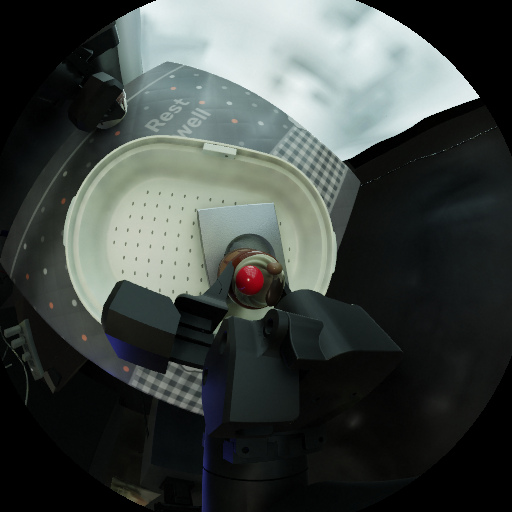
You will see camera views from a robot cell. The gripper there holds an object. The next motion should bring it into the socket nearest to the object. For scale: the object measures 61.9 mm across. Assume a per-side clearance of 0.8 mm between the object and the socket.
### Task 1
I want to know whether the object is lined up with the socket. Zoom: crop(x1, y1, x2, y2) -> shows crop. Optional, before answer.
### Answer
crop(160, 240, 300, 380)
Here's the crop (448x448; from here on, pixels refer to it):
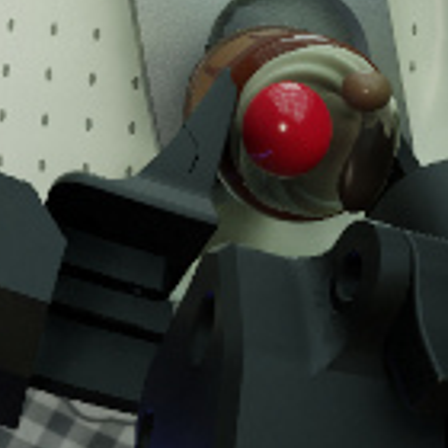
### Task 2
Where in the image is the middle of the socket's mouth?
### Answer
x=291, y=65
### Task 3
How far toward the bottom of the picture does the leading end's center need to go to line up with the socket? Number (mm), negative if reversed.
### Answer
-16
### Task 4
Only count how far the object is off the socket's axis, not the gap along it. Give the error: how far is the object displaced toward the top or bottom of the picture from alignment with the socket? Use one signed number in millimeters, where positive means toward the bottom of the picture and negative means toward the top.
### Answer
+16 mm
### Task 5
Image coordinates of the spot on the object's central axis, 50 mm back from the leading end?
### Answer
x=315, y=133
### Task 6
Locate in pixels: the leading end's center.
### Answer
x=271, y=112
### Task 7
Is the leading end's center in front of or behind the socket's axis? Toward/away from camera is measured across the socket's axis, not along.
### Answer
in front
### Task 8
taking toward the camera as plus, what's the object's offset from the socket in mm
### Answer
+9 mm
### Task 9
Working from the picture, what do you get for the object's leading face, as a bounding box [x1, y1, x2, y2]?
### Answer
[183, 24, 352, 197]
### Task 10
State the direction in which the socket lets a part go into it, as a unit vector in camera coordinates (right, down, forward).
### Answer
[-0.33, 0.07, 0.94]
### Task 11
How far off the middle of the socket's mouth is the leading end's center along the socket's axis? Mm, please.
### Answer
Can't tell exactly from this far: probably 0 to 21 mm. A closer look would settle it.
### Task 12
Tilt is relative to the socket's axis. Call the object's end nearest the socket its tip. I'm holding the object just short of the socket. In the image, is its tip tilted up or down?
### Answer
Up
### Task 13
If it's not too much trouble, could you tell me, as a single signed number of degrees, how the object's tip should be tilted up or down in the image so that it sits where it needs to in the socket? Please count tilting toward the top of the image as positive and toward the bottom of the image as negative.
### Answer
-5°
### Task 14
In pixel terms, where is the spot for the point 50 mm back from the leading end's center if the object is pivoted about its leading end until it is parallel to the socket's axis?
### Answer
x=321, y=117
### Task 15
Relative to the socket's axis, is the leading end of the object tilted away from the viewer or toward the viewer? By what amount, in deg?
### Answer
away, 2°
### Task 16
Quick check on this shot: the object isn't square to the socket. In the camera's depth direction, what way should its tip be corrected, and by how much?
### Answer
Toward the camera, 2°
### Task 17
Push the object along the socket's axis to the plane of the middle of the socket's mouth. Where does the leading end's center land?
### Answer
x=268, y=111
